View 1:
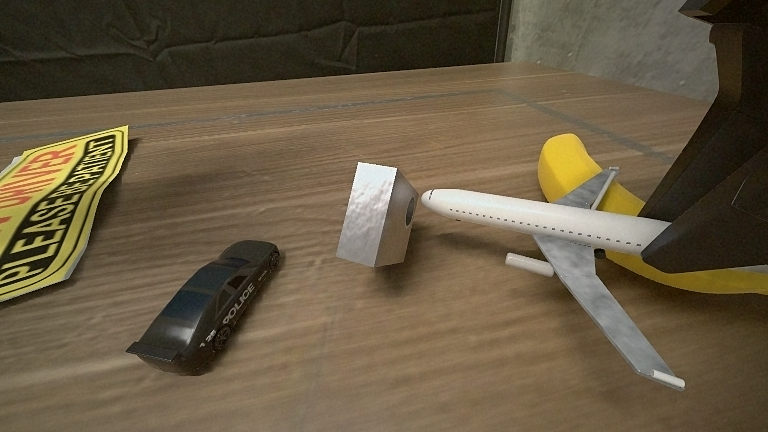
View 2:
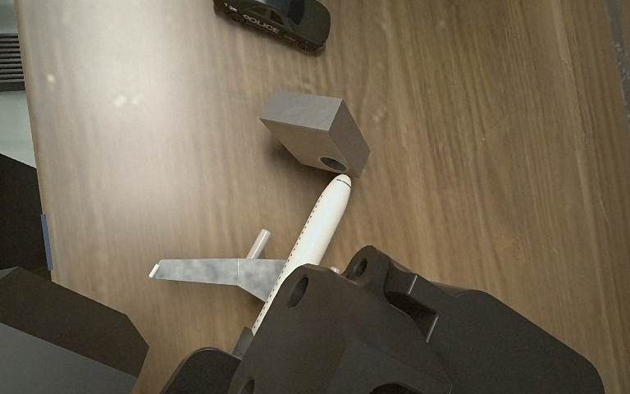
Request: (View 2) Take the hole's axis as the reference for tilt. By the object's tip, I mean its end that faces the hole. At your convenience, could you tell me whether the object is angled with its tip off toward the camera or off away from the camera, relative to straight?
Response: Away
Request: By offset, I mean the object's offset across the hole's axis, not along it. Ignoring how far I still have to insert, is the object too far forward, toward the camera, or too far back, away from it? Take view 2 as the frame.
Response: It's too far forward.
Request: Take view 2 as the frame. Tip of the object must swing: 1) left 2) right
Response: 1
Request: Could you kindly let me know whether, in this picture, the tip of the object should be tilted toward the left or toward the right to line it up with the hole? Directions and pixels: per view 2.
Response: The tip should be tilted toward the left.
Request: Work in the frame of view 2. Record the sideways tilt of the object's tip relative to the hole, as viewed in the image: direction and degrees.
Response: Right, 3.2°
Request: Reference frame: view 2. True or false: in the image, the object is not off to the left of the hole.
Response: True
